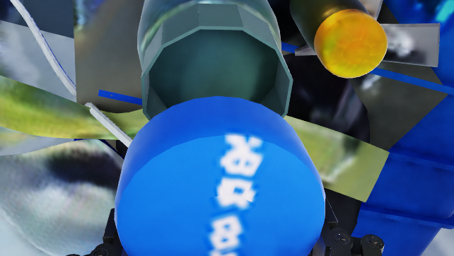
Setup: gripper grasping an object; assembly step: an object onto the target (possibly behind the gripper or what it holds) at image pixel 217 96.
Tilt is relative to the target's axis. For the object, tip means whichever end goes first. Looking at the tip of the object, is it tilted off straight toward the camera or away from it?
Away
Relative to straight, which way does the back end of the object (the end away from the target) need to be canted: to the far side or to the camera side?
Far side
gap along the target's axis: 32.1 mm
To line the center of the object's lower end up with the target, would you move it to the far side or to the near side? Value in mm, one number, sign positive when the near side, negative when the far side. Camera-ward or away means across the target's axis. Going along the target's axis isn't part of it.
18.2
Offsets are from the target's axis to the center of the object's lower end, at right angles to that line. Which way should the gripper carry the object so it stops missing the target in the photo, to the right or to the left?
It should carry it to the right.
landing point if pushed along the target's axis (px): [211, 130]
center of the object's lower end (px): [216, 178]
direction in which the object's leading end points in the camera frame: [-0.06, -0.45, 0.89]
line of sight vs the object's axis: 36.2 deg
